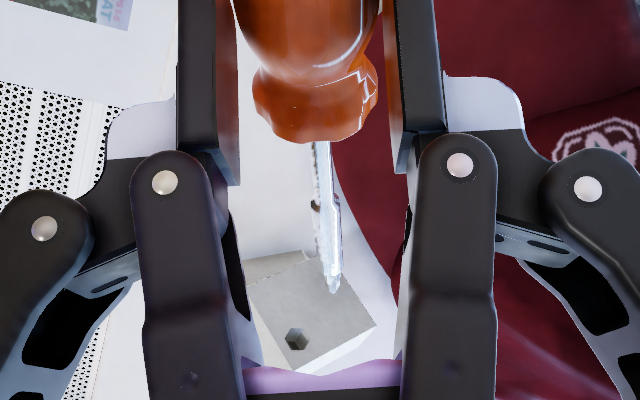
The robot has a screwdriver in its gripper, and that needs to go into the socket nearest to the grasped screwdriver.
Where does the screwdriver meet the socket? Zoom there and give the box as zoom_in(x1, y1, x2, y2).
zoom_in(270, 220, 430, 380)
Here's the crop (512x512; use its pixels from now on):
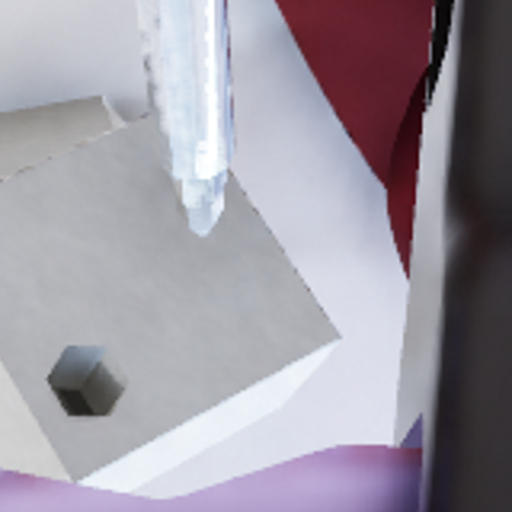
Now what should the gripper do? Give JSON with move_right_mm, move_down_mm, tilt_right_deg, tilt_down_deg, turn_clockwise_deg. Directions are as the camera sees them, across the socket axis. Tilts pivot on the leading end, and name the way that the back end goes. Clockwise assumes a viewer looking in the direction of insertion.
{"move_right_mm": -9.0, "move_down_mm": 13.2, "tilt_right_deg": 20, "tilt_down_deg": -1, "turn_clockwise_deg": 0}
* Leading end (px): [202, 230]
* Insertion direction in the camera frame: [-0.29, 0.55, 0.78]
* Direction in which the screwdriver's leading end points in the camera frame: [0.06, 0.55, 0.83]
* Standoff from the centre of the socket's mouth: 17.0 mm
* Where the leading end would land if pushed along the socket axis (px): [159, 290]
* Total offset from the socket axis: 16.0 mm
